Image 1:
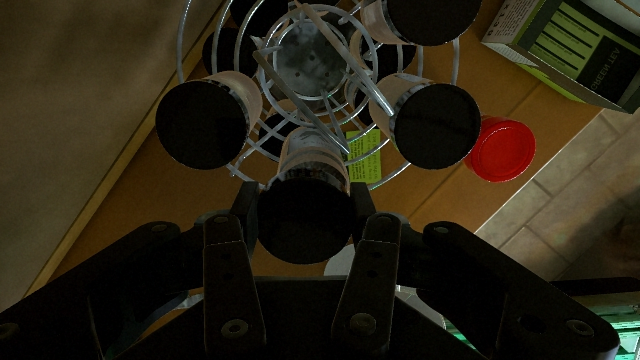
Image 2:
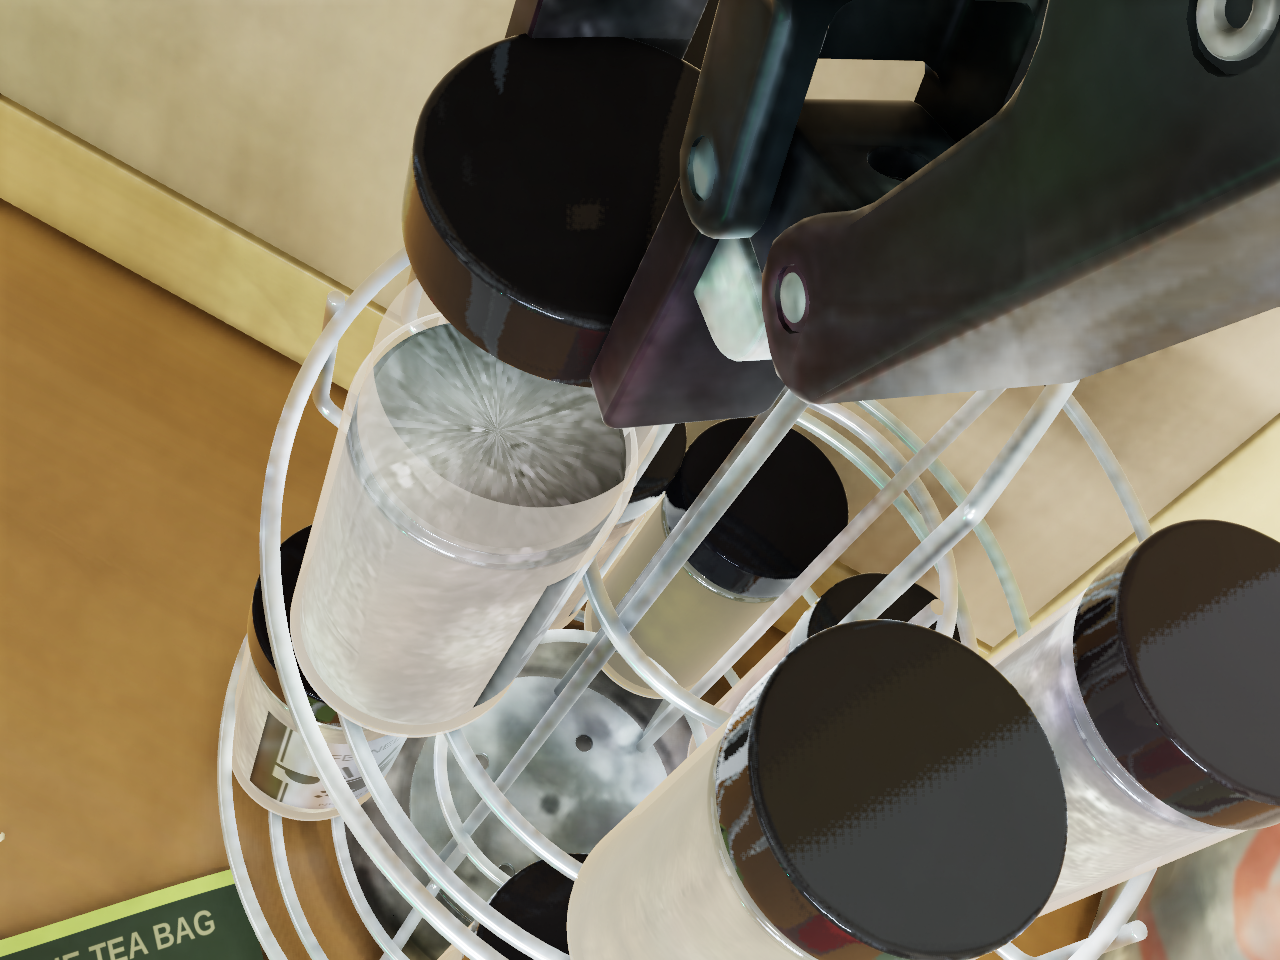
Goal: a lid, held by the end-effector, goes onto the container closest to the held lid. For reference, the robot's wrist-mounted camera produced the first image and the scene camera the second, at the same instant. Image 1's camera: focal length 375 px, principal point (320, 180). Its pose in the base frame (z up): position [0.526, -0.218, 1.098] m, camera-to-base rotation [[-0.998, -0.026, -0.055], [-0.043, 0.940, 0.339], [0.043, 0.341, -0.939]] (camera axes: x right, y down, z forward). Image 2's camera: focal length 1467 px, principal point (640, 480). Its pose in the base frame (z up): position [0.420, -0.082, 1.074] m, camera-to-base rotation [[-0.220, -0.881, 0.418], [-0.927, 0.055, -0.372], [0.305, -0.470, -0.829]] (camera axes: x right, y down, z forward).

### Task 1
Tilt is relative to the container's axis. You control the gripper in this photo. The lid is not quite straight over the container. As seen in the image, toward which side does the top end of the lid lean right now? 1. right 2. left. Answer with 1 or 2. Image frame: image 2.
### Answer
2
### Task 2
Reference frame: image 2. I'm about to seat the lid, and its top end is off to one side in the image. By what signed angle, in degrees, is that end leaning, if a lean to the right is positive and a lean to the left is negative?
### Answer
-4°
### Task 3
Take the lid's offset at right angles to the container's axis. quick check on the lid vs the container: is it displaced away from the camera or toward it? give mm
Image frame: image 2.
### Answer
away from the camera, 5.7 mm
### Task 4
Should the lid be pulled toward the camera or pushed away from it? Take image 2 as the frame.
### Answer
pulled
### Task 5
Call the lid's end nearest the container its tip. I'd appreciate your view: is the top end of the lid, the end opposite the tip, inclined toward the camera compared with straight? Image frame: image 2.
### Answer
Yes
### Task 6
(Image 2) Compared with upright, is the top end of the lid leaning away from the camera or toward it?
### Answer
toward
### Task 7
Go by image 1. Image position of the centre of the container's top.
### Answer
(312, 187)
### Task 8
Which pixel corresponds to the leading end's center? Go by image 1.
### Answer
(304, 210)
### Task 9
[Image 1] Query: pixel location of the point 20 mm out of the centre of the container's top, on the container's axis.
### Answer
(313, 200)
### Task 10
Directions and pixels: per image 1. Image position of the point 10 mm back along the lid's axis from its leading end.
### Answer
(304, 221)
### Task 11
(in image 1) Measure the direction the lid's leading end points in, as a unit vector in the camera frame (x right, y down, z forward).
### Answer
[-0.03, -0.40, 0.91]
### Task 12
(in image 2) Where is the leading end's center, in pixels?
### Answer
(584, 235)
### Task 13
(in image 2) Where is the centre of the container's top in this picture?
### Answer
(497, 428)
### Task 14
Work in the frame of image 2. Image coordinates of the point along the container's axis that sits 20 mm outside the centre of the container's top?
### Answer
(531, 353)
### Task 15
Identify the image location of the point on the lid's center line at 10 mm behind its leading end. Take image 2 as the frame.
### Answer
(601, 182)
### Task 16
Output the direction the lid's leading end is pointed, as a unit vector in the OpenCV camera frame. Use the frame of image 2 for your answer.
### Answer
[-0.24, 0.47, 0.85]
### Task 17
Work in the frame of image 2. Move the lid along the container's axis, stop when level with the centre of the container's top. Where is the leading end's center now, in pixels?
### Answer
(510, 398)
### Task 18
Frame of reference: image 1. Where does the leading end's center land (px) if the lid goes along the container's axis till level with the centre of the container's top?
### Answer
(304, 182)
